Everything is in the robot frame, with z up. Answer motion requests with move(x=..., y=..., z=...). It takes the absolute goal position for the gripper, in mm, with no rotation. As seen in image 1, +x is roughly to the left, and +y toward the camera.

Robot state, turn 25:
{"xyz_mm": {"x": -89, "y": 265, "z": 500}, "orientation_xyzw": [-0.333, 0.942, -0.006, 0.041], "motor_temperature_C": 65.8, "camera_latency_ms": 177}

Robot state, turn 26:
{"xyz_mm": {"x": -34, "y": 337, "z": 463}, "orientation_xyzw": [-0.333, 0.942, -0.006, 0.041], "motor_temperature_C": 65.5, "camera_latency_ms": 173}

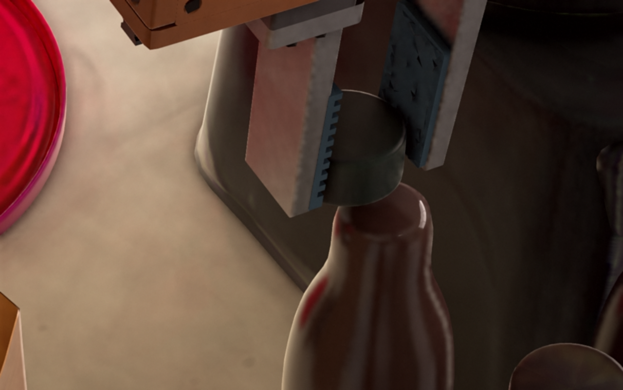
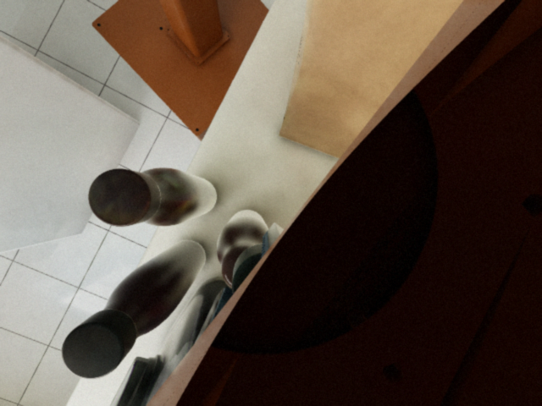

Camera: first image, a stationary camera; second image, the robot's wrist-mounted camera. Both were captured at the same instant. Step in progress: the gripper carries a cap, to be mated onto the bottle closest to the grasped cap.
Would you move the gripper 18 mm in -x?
move(x=-52, y=337, z=463)
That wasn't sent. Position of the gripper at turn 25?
{"x": -89, "y": 265, "z": 500}
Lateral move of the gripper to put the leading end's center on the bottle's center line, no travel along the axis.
move(x=-46, y=335, z=463)
